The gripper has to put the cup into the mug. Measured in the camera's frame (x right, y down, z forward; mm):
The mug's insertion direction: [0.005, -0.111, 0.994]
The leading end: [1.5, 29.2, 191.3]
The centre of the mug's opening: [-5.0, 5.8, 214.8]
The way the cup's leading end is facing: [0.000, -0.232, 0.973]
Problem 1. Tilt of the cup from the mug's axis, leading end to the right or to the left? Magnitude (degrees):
0 deg

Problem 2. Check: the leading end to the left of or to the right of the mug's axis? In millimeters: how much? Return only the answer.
right, 6.6 mm

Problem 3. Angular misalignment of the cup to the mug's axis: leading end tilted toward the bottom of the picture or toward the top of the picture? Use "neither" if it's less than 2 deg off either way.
up

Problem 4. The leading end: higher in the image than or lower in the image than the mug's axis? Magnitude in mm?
lower, 20.7 mm
